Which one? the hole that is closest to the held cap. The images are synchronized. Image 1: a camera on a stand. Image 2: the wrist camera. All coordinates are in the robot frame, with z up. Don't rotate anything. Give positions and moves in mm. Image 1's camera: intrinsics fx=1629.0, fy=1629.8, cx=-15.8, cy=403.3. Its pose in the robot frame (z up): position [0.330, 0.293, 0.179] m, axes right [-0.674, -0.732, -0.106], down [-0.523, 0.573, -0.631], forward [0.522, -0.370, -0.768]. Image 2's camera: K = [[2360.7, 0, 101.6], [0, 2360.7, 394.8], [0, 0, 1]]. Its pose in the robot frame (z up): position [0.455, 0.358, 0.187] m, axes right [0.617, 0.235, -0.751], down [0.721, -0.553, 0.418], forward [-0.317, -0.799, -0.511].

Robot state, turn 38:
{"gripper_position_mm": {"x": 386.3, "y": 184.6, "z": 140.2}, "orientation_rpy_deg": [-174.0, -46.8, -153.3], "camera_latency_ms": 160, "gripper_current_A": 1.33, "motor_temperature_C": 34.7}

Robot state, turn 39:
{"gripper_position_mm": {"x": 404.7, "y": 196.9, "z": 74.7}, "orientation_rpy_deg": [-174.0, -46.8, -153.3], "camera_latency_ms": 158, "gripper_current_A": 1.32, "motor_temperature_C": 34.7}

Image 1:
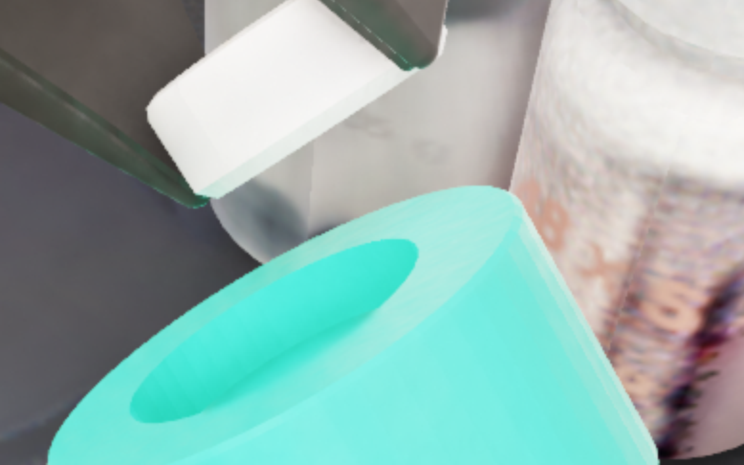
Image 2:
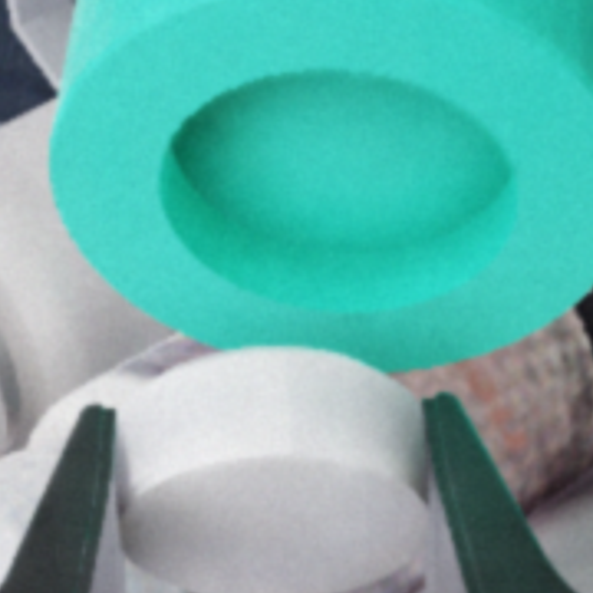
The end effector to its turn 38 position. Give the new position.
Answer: {"x": 386.3, "y": 184.6, "z": 140.2}
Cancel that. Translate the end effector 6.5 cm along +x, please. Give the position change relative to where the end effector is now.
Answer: {"x": 65.0, "y": 0.0, "z": 0.0}
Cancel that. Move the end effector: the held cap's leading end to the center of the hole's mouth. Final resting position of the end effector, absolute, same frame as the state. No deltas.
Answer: {"x": 396.8, "y": 213.8, "z": 66.5}
